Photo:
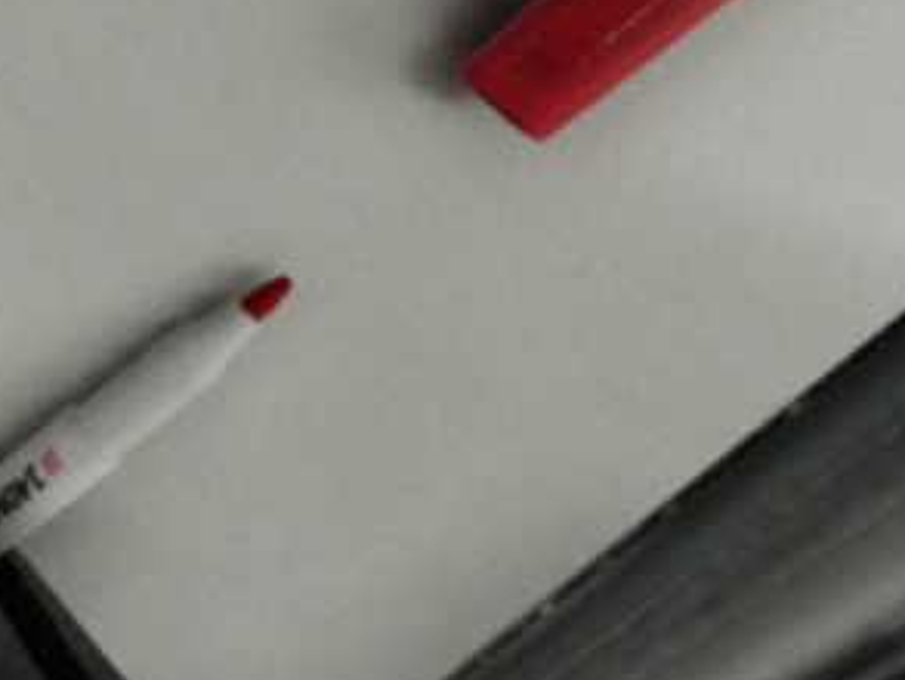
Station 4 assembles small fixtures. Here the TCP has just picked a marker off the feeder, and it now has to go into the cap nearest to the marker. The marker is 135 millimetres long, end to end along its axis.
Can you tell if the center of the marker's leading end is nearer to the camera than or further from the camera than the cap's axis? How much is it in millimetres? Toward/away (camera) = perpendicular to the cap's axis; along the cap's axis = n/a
Unclear from this view: probably between 1 mm nearer and 23 mm further. I'd look again from closer, or from another side.
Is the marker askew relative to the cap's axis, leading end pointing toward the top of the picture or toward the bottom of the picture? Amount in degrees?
down, 1°
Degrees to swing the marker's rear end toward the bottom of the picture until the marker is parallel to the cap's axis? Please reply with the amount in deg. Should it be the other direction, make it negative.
1
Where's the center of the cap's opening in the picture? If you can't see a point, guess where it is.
(496, 108)
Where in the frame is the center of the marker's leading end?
(290, 278)
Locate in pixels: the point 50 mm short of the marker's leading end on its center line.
(27, 489)
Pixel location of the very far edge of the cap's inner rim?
(494, 109)
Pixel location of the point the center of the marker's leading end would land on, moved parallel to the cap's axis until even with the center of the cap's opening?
(494, 108)
